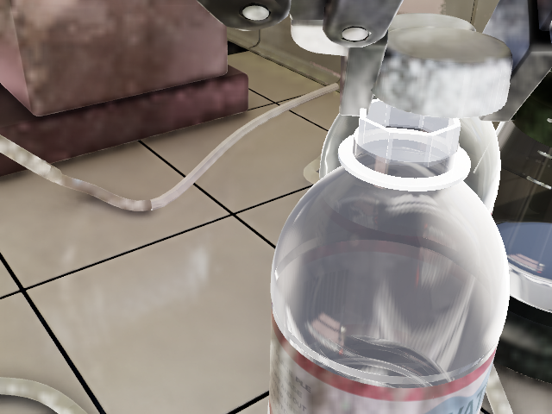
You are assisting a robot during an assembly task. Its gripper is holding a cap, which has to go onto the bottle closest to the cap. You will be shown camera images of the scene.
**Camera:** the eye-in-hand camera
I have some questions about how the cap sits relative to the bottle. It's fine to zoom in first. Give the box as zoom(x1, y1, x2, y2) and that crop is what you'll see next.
zoom(302, 0, 552, 250)
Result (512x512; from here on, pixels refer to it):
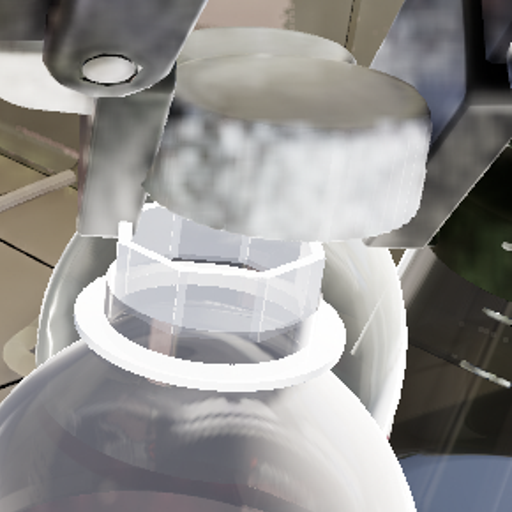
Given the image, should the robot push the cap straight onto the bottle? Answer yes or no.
No. Move the cap 5.5 mm left and 2.8 mm farther from the camera. Then push it straight on.
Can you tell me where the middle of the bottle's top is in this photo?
x=219, y=233
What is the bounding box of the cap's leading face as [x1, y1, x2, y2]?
[140, 144, 418, 244]
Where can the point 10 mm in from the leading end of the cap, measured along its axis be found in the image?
x=290, y=100
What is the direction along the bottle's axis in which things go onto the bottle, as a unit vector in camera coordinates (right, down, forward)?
[-0.02, 0.85, 0.52]
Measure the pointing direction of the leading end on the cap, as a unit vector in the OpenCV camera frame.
[-0.02, 0.86, 0.51]
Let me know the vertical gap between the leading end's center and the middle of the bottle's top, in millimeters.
6.9 mm
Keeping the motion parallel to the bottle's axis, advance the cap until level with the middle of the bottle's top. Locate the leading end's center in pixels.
x=267, y=248
